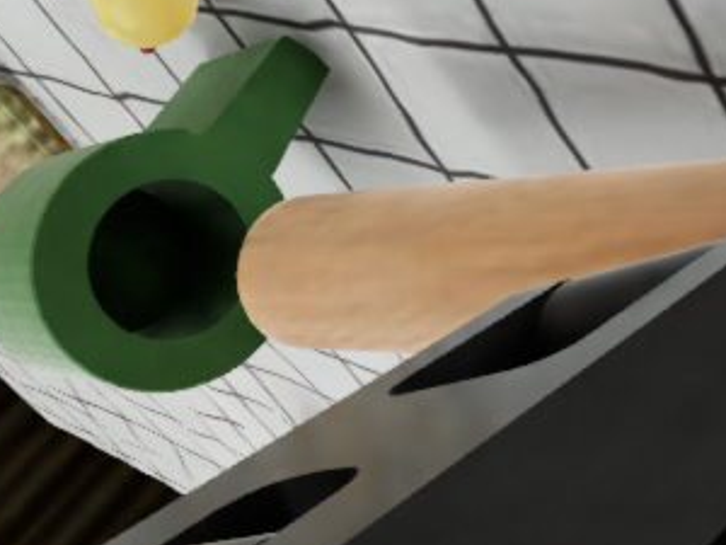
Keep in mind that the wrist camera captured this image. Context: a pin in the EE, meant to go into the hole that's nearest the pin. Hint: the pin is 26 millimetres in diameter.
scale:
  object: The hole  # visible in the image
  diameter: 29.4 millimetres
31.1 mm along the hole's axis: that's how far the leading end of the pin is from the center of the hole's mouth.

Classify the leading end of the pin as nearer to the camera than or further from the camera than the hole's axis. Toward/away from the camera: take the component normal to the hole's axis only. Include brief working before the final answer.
Leading end at x=305, y=270, hole at x=172, y=258
Gap along the axis ≈ 31.1 mm
Pushed straight in, it lands at x=241, y=272
Its miss has a component of 69.4 px further from the camera
Scale that way ≈ 5.4 px/mm
Offset = 69.4 / 5.4 = 12.9 mm
Answer: Further
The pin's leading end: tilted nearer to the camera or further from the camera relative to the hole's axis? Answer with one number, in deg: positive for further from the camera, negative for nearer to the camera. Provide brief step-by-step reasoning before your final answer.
Leading end at x=305, y=270
50 mm back along its center line: x=471, y=267
If it were straight, that would be at x=437, y=268
The difference has a component of 35.0 px further from the camera
At about 6.13 px/mm, that's 35.0 / 6.13 = 5.7 mm
Its back end leans asin(5.7 / 50) = 7° that way, so its leading end points nearer to the camera
Answer: -7
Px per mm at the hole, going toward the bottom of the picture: 5.5
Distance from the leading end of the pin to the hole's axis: 13.1 mm
